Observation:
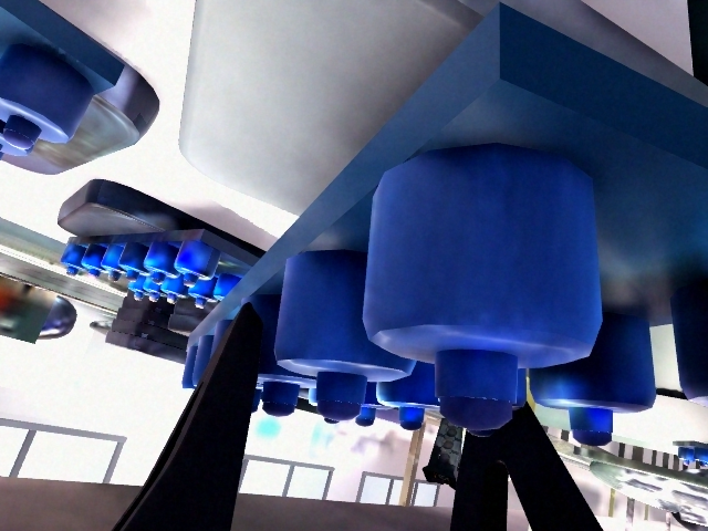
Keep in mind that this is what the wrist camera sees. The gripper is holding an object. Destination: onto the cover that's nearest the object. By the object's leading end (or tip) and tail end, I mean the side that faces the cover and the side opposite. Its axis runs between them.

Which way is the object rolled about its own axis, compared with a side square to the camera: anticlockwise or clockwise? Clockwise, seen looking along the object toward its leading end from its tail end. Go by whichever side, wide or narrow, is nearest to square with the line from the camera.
clockwise
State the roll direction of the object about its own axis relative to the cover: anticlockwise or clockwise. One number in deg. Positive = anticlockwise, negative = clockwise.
-1
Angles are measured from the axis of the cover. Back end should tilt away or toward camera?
away
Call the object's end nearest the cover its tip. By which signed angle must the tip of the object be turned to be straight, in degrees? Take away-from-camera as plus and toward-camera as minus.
-2°
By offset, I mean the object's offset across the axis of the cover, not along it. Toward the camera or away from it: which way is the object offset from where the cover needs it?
Toward
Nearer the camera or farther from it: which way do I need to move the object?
Farther from it.
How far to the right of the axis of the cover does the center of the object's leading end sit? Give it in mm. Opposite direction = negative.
1.4
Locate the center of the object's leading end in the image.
(365, 310)
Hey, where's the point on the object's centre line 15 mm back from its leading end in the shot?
(360, 374)
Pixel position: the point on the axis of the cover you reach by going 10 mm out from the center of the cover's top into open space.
(386, 212)
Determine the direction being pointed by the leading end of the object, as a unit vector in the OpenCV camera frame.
[0.09, -0.95, 0.31]
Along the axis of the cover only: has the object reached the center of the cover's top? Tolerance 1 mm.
no
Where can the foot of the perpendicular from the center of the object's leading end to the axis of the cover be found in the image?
(359, 313)
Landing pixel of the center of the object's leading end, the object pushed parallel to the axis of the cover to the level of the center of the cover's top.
(403, 169)
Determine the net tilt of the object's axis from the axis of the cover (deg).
10
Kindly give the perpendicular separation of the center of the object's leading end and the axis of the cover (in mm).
6.7
